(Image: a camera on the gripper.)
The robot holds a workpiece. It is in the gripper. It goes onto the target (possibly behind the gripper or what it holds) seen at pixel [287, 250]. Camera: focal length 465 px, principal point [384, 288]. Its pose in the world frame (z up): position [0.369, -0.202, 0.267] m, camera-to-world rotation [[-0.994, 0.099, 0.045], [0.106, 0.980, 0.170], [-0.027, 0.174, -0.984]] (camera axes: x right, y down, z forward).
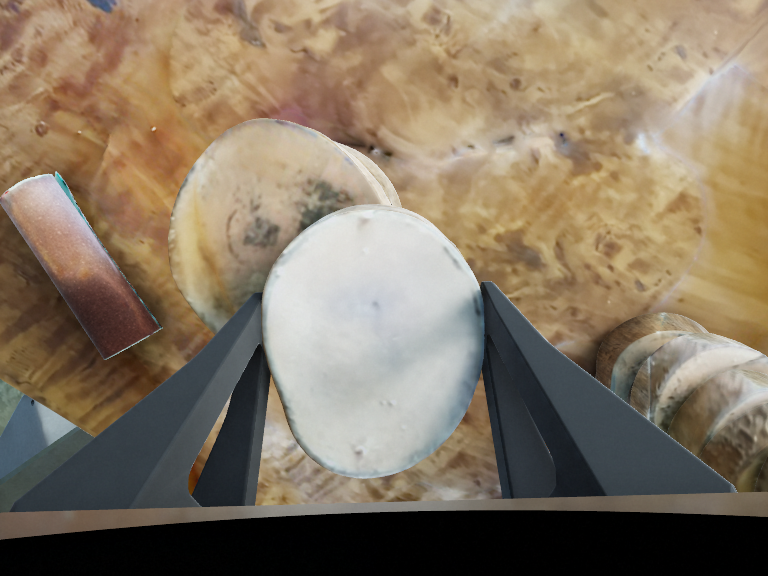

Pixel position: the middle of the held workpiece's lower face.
[368, 326]
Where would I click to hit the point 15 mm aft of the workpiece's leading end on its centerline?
[366, 337]
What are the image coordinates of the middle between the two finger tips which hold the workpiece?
[372, 301]
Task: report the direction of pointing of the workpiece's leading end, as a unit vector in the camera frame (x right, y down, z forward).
[0.01, -0.12, 0.99]
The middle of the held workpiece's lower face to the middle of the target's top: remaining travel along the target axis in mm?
Unclear from nearly end-on: probably 0 to 15 mm. A side view would settle it.
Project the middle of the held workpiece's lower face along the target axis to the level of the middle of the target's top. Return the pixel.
[369, 322]
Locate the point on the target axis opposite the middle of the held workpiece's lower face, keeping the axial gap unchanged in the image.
[283, 251]
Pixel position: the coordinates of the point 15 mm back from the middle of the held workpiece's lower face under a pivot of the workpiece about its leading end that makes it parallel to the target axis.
[365, 339]
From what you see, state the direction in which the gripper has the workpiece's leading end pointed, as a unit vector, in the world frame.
[0.02, 0.05, -1.00]
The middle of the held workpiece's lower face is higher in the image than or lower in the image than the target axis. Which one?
Lower
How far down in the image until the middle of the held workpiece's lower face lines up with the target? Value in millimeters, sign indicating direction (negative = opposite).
-23.5
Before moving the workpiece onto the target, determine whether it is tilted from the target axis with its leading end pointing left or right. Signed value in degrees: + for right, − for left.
-1
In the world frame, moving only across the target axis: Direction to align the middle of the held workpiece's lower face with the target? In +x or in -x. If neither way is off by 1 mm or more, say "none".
+x
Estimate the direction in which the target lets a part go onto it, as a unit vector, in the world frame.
[0.00, 0.00, -1.00]
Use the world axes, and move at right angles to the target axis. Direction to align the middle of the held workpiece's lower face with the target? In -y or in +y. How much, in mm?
-y, 26.1 mm
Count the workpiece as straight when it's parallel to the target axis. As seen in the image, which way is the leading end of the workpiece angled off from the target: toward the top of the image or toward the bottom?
bottom
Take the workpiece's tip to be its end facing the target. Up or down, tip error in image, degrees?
Down 3°
